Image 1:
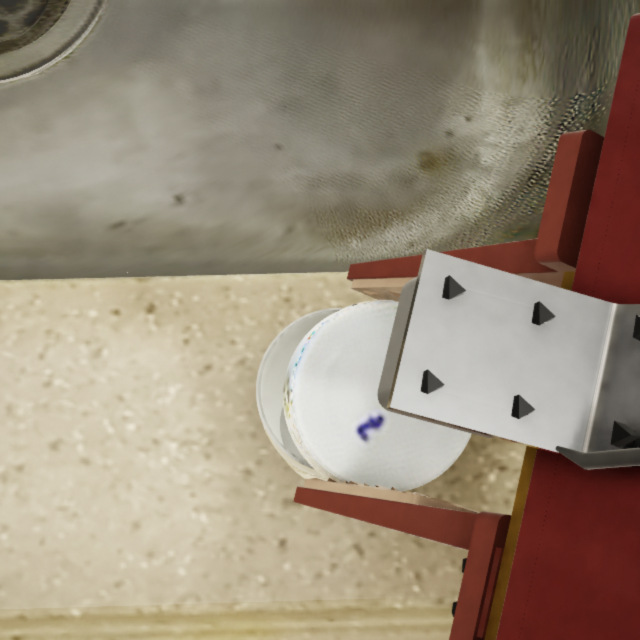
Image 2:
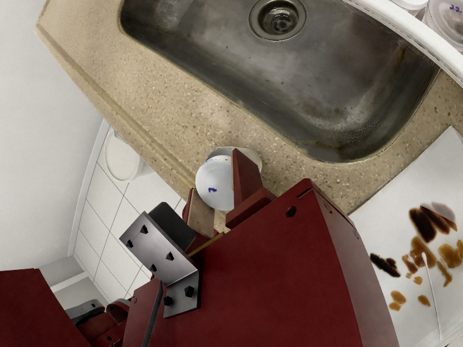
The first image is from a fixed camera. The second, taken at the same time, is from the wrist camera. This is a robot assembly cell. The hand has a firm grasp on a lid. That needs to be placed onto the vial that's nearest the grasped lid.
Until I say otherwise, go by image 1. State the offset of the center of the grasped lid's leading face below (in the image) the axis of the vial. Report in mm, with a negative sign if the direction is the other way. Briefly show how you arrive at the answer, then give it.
Leading end at (376, 398), vial at (340, 389)
Gap along the axis ≈ 7.5 mm
Pushed straight on, it lands at (375, 404)
Its miss has a component of 15.3 px toward the bottom of the picture
Scale that way ≈ 4.28 px/mm
Offset = 15.3 / 4.28 = 3.6 mm
Final answer: 3.6

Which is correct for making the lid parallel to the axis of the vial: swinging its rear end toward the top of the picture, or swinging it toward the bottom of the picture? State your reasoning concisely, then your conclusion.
Leading end at (376, 398)
10 mm back along its center line: (386, 395)
If it were straight, that would be at (377, 389)
The difference has a component of 4.9 px toward the bottom of the picture
At about 4.49 px/mm, that's 4.9 / 4.49 = 1.1 mm
Its rear end leans asin(1.1 / 10) = 6° that way, so its leading end points toward the top of the picture
Final answer: up

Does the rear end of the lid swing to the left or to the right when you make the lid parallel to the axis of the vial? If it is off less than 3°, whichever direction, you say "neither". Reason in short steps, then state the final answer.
Leading end at (376, 398)
10 mm back along its center line: (386, 395)
If it were straight, that would be at (377, 389)
The difference has a component of 9.7 px to the right
At about 4.57 px/mm, that's 9.7 / 4.57 = 2.1 mm
Its rear end leans asin(2.1 / 10) = 12° that way, so its leading end points to the left
Final answer: left

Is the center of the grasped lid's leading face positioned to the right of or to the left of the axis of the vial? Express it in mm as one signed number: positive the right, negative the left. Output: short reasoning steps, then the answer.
Leading end at (376, 398), vial at (340, 389)
Gap along the axis ≈ 7.5 mm
Pushed straight on, it lands at (375, 404)
Its miss has a component of 34.9 px to the right
Scale that way ≈ 4.35 px/mm
Offset = 34.9 / 4.35 = 8.0 mm
Final answer: 8.0
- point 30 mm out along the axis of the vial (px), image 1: (340, 362)
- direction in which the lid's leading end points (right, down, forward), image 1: [-0.20, 0.12, 0.97]
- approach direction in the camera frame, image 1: [0.01, 0.23, 0.97]
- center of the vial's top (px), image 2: (224, 170)
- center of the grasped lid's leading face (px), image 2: (224, 181)
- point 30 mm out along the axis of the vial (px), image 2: (205, 174)
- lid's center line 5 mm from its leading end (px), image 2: (222, 183)
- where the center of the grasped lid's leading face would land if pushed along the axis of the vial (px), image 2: (229, 180)
